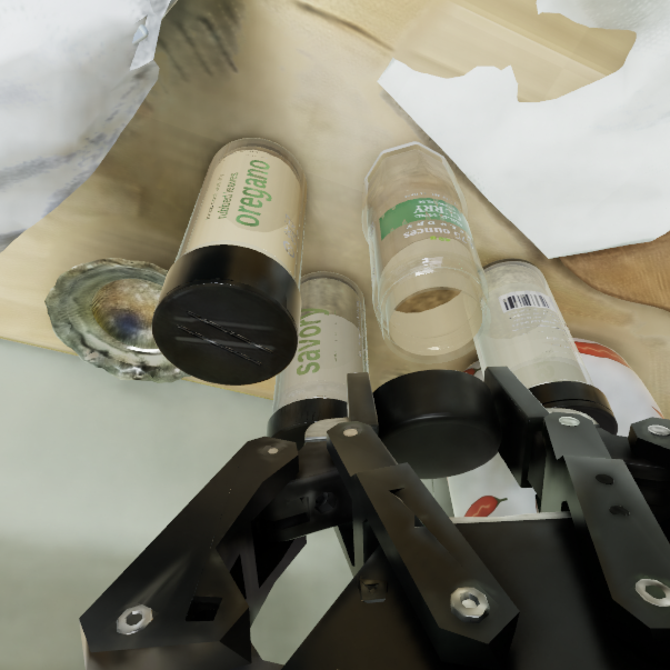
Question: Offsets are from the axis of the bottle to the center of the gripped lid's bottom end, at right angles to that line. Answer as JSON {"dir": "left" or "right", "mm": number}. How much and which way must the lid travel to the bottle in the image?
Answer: {"dir": "right", "mm": 7.2}
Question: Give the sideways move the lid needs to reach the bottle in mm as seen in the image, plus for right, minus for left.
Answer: +7.2 mm
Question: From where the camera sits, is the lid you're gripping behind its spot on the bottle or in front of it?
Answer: Behind
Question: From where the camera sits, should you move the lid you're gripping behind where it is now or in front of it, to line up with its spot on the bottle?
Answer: In front
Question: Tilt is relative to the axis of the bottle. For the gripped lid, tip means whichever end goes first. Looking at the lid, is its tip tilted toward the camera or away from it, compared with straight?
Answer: toward
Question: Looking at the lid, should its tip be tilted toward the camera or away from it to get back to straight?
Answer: away
